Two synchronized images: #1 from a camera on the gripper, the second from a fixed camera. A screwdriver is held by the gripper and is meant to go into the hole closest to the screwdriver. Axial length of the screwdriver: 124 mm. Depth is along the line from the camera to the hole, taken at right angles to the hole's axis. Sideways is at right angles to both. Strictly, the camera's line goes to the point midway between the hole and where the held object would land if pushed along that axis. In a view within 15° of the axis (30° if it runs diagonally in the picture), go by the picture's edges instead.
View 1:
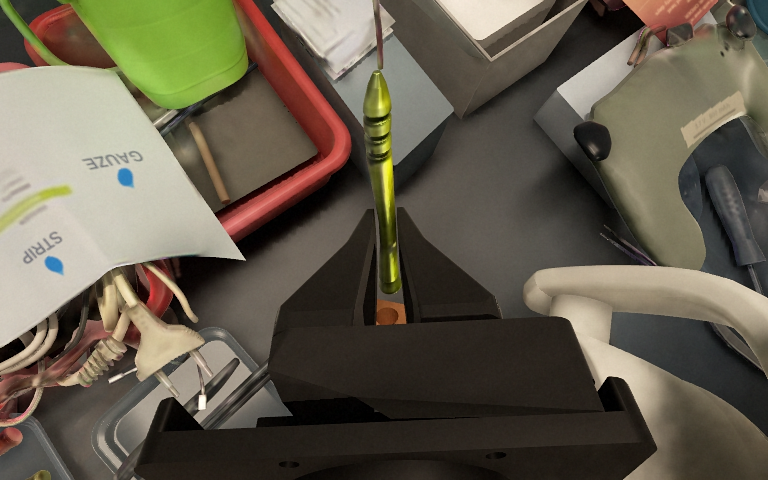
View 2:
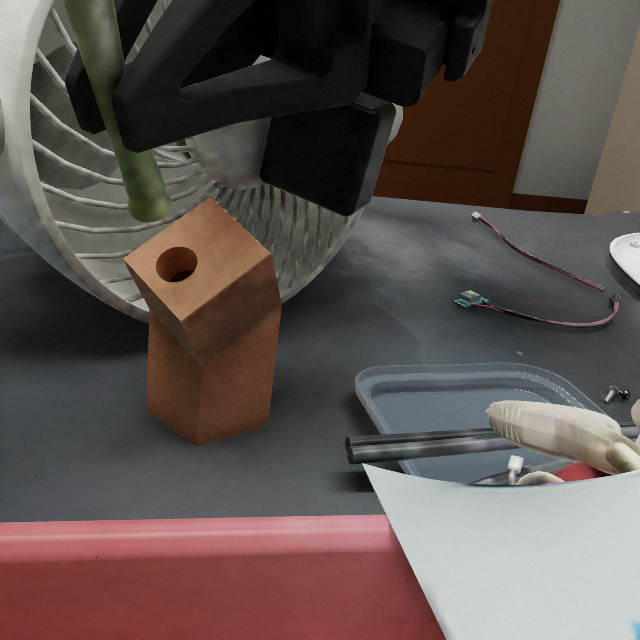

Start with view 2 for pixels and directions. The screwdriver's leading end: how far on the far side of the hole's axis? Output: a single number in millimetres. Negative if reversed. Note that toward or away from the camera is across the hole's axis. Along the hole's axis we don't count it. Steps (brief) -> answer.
View 2: leading end at (152, 210), hole at (176, 264)
View 1: leading end at (390, 286), hole at (386, 316)
Let g be the gap along the axis, d the offset away from view 2's camera, and s the offset to the right in view 2
s ≈ -0.4 mm
In view 2 it looks 15.0 mm out along the axis: 0.57 g + 0.82 d = 15.0
In view 1 it looks 13.2 mm out along the axis: 0.67 g - 0.47 d - 0.57 s = 13.2
Solving: g = 21.6 mm, d = 3.2 mm
Answer: 3.2
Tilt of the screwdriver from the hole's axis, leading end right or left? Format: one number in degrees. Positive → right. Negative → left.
-5
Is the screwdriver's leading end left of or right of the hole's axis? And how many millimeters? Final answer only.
0.4 mm left
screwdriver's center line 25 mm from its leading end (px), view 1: (386, 248)
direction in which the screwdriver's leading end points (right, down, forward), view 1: [0.06, 0.73, 0.68]
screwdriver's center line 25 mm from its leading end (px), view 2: (131, 137)
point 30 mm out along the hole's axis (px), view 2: (149, 199)
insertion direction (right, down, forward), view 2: [0.05, 0.46, 0.89]
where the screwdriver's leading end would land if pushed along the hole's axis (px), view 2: (171, 256)
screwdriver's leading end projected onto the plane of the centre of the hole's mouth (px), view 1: (392, 318)
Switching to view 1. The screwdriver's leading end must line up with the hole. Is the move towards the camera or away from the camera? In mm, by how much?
1.7 mm away
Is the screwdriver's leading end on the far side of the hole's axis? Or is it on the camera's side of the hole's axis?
camera's side
